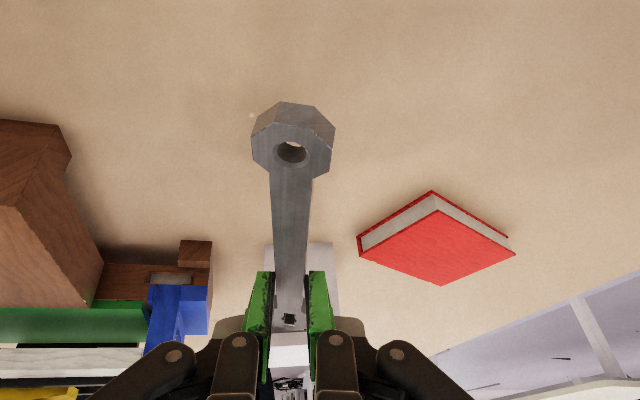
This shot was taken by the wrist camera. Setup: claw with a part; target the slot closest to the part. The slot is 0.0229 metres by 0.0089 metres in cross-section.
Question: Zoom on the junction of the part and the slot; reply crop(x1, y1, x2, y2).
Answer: crop(230, 260, 360, 390)
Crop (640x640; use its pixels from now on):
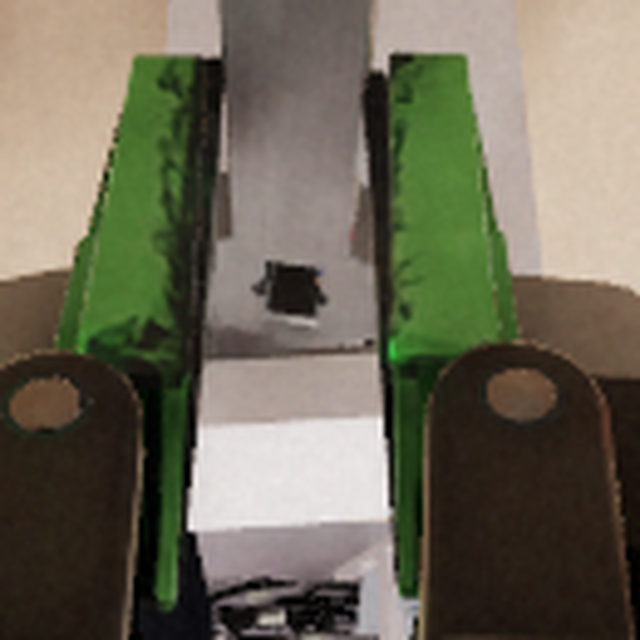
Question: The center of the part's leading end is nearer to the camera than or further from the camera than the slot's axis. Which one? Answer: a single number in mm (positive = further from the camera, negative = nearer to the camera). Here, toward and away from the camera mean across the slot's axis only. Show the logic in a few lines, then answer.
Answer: Leading end at [296, 301], slot at [288, 316]
Gap along the axis ≈ 34.3 mm
Pushed straight in, it lands at [297, 387]
Its miss has a component of 72.1 px nearer to the camera
Scale that way ≈ 7.61 px/mm
Offset = 72.1 / 7.61 = 9.5 mm
Answer: -9.5
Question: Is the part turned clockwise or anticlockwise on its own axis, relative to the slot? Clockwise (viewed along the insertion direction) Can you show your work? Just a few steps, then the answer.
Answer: Across its leading end, its midline runs from [232, 291] to [359, 311]
Matched to the slot, that would run from [231, 304] to [360, 298]
So it's rolled about 12° clockwise
Answer: clockwise
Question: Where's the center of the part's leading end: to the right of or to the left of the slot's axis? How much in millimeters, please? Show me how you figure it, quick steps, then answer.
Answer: Leading end at [296, 301], slot at [288, 316]
Gap along the axis ≈ 34.3 mm
Pushed straight in, it lands at [297, 387]
Its miss has a component of 7.8 px to the right
Scale that way ≈ 7.52 px/mm
Offset = 7.8 / 7.52 = 1.0 mm
Answer: 1.0 mm right
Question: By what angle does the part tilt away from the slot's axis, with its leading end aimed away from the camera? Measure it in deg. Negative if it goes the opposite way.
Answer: +1
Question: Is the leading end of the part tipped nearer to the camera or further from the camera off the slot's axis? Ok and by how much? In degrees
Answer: 1° further
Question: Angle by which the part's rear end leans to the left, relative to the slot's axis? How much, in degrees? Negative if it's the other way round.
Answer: -1
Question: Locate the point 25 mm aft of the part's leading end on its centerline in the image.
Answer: [297, 226]
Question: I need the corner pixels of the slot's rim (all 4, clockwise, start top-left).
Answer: [203, 288], [371, 279], [374, 344], [202, 354]
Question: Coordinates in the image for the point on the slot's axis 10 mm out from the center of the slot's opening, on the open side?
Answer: [287, 291]
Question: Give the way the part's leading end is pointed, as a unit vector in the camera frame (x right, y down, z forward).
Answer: [-0.07, 0.59, 0.81]
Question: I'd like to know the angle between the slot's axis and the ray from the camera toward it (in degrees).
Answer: 18
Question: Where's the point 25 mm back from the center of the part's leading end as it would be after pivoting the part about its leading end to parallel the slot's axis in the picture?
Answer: [294, 222]
